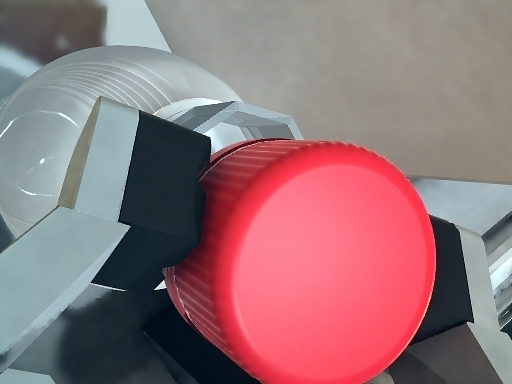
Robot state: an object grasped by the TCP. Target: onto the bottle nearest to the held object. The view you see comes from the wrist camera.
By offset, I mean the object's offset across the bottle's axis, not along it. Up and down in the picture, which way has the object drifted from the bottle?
Down
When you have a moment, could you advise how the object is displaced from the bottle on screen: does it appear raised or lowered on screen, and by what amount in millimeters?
Lowered, 8.4 mm
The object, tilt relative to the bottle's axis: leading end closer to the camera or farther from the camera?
Farther
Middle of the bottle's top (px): (249, 185)
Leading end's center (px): (263, 245)
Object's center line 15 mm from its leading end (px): (312, 262)
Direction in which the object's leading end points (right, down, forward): [-0.39, -0.07, 0.92]
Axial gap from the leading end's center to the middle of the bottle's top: 5.4 mm
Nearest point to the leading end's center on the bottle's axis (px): (266, 187)
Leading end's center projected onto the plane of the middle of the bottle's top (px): (247, 239)
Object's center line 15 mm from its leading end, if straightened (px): (319, 263)
